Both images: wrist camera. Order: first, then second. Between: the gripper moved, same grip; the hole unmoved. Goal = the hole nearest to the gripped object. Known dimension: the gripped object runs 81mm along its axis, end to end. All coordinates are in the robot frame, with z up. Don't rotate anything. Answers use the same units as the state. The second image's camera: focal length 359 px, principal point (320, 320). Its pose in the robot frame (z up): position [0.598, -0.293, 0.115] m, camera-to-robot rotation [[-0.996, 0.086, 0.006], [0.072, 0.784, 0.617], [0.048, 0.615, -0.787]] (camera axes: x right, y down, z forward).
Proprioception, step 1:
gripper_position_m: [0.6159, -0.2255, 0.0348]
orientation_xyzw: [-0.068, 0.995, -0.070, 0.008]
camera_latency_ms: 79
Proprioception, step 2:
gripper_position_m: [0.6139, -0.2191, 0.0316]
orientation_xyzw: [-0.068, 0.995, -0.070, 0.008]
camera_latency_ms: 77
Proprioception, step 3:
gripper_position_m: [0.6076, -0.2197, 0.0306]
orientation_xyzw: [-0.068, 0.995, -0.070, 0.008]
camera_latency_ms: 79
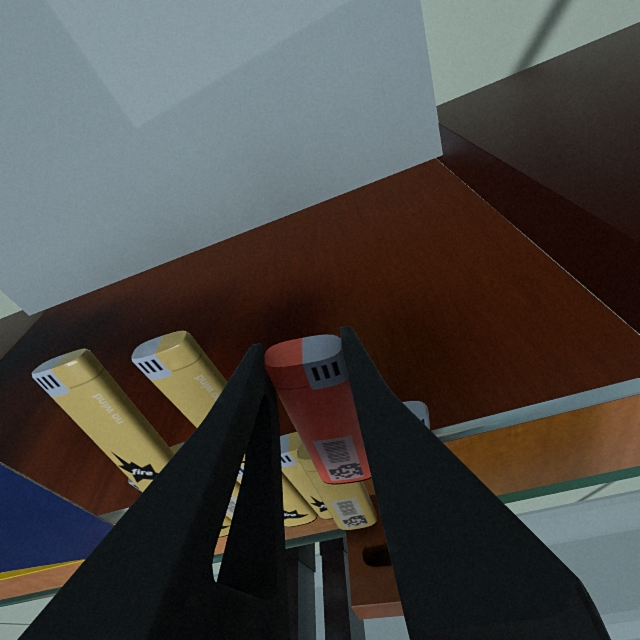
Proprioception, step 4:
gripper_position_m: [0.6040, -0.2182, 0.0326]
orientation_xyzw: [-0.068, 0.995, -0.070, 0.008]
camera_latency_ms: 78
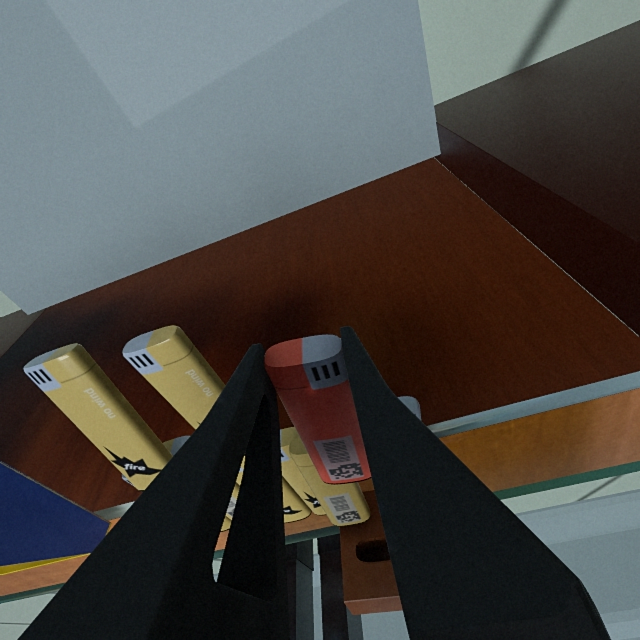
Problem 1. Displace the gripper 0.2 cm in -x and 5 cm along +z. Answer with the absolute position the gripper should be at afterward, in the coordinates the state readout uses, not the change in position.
[0.6020, -0.2182, 0.0826]
